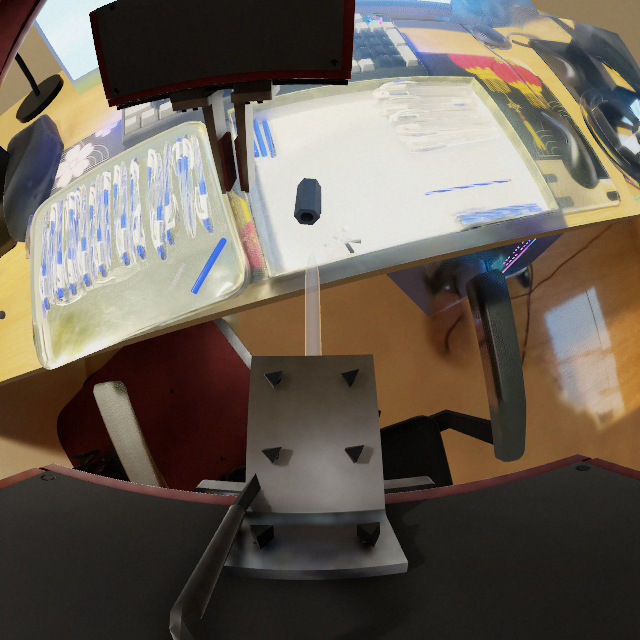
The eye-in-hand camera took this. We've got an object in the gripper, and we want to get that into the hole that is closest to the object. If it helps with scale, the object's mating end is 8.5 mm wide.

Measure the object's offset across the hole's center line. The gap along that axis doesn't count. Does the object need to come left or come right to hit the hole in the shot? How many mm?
Left, 5.2 mm
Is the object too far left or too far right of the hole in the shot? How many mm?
Right, 5.2 mm
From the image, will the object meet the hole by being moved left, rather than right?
Yes
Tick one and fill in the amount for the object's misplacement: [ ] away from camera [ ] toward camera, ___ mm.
Toward camera, 2.3 mm
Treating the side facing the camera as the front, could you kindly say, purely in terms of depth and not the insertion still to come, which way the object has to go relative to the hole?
Toward the back
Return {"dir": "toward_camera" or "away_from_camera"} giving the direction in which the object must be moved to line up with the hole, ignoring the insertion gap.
{"dir": "away_from_camera"}
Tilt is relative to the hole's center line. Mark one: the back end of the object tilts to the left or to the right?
right
